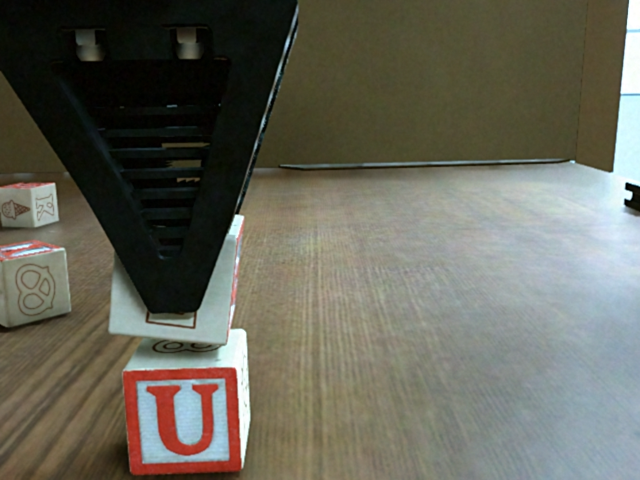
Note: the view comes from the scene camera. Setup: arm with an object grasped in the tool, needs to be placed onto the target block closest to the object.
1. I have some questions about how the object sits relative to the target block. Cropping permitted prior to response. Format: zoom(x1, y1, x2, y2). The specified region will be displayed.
zoom(30, 180, 310, 460)
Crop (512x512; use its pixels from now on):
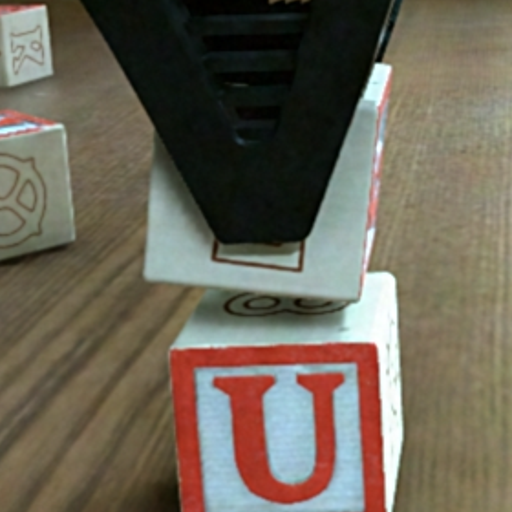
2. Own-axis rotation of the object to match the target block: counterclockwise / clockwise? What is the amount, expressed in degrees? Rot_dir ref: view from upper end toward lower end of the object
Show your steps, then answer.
Across its lower end, its midline runs from (164, 251) to (366, 272)
Matched to the target block, that would run from (164, 250) to (366, 273)
So it's rolled about 1° counterclockwise
So: clockwise, 1°
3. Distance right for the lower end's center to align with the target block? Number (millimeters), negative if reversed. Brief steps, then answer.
Lower end at (266, 262), target block at (288, 306)
Gap along the axis ≈ 7.2 mm
Pushed straight on, it lands at (269, 307)
Its miss has a component of 19.5 px left
Scale that way ≈ 6.75 px/mm
Offset = 19.5 / 6.75 = 2.9 mm
So: 2.9
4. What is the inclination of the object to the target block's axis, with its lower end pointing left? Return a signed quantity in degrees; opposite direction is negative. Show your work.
Lower end at (266, 262)
10 mm back along its center line: (272, 198)
If it were straight, that would be at (261, 197)
The difference has a component of 10.1 px right
At about 6.88 px/mm, that's 10.1 / 6.88 = 1.5 mm
Its upper end leans asin(1.5 / 10) = 9° that way, so its lower end points left
So: 9
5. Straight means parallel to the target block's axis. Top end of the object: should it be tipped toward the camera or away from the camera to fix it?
away
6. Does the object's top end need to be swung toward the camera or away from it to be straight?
The top end needs to be swung away from the camera.
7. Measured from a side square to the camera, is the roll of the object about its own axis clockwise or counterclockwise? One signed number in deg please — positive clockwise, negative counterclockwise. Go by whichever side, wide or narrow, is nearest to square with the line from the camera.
6
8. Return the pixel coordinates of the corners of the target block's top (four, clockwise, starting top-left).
(209, 276), (394, 270), (379, 340), (165, 347)
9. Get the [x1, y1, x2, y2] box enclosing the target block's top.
[165, 270, 394, 347]
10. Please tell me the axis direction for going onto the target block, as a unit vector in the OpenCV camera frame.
[0.02, 0.98, 0.21]
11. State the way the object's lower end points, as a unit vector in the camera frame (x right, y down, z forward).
[-0.13, 0.97, 0.21]
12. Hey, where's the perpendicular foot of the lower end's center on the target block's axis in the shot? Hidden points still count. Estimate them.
(285, 261)
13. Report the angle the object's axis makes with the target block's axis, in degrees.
9°
